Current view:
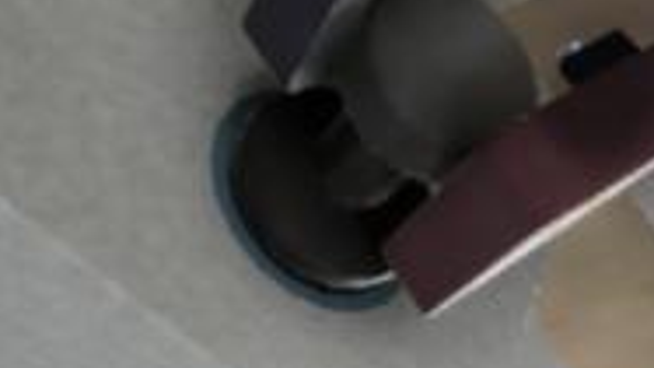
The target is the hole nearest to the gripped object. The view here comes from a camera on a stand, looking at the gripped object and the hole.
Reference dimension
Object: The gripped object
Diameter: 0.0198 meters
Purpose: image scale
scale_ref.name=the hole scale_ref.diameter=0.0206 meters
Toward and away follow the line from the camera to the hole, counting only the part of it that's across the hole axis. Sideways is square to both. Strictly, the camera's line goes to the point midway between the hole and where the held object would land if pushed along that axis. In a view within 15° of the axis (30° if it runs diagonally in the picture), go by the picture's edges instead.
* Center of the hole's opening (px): (322, 197)
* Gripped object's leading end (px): (328, 192)
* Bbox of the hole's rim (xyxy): [227, 103, 405, 295]
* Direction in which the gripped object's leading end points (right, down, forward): [-0.47, 0.31, 0.82]
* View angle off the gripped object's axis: 38.8°
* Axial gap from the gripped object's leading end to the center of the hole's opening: 1.5 mm
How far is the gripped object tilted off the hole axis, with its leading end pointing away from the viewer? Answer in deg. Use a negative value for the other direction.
7.9
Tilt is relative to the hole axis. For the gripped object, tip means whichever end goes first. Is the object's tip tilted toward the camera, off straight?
No.
